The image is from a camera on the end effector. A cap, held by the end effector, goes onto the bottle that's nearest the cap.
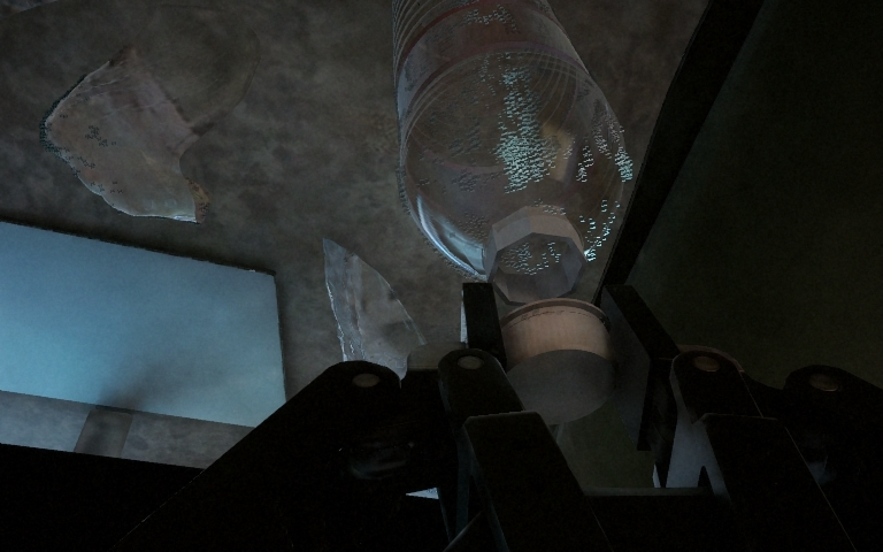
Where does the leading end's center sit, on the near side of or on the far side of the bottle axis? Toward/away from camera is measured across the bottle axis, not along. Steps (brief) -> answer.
Leading end at (547, 342), bottle at (537, 272)
Gap along the axis ≈ 16.7 mm
Pushed straight on, it lands at (535, 295)
Its miss has a component of 22.1 px to the far side
Scale that way ≈ 2.99 px/mm
Offset = 22.1 / 2.99 = 7.4 mm
Final answer: Far side

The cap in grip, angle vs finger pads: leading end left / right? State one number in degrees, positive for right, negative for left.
-4

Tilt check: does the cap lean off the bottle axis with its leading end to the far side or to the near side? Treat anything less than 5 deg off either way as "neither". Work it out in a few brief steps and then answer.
If it were straight, the cap would be seen about 47° from end-on
It's seen about 50° from end-on
Its rear end leans 50 - 47 = 3° to the far side, so its leading end points to the near side
Final answer: neither

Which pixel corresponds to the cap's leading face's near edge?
(535, 299)

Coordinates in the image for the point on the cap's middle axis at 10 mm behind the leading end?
(556, 376)

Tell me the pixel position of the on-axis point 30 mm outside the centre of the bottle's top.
(561, 362)

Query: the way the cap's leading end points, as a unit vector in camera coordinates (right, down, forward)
[-0.08, -0.67, 0.73]

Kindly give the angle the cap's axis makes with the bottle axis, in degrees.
3 deg
